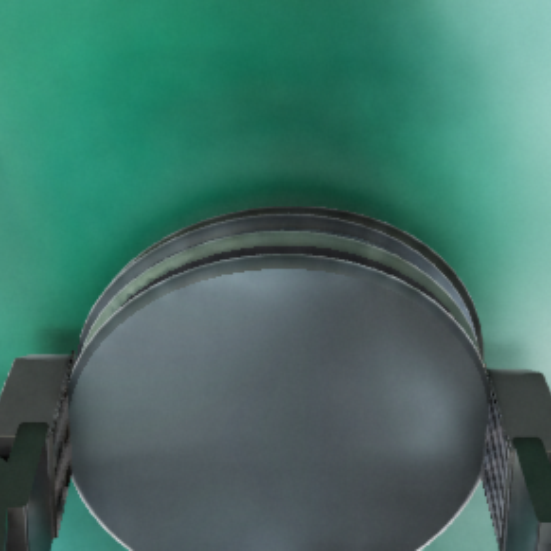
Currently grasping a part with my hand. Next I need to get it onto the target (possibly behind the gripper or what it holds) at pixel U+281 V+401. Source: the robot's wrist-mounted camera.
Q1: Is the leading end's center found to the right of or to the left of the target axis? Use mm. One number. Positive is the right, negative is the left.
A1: -0.5

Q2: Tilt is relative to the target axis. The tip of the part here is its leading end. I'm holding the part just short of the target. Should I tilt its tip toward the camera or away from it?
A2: Toward the camera.

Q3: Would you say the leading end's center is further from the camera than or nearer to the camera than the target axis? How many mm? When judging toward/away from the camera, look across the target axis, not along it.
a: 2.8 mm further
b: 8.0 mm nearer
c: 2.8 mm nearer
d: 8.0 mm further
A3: c

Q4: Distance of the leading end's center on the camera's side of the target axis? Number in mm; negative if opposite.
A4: 2.8

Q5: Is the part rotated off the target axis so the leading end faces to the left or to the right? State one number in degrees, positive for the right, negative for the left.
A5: 0

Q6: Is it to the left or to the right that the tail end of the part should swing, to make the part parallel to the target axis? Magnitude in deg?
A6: 0°
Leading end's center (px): (278,426)
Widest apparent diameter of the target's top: 410 px
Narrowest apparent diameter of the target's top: 298 px
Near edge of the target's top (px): (277,238)
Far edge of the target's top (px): (285,540)
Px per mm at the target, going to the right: 6.4
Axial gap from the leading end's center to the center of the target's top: 7.0 mm
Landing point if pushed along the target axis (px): (277,388)
